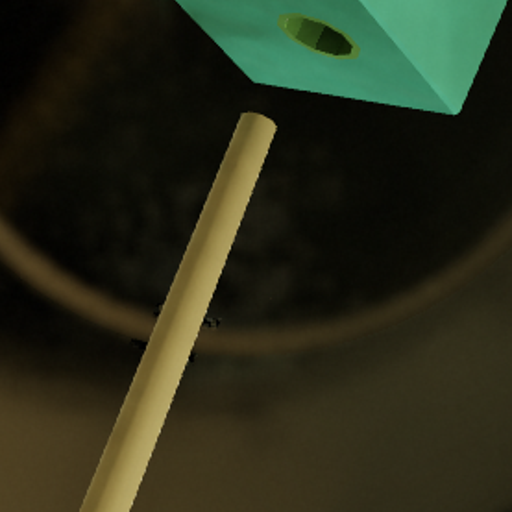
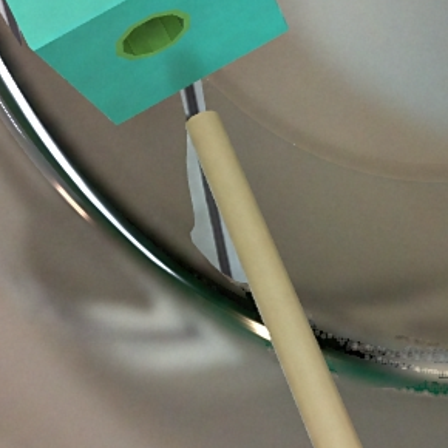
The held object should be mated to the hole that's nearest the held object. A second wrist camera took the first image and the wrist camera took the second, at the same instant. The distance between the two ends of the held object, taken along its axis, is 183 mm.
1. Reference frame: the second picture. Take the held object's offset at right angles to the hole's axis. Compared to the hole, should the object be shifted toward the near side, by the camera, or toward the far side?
Toward the near side, 3 mm.
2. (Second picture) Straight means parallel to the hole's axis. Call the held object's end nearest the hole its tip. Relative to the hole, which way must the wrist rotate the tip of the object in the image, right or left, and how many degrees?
Left, 5 degrees
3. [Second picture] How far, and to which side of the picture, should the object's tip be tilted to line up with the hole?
5° to the left
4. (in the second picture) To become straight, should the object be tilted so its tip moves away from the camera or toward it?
It should be tilted so its tip moves toward the camera.
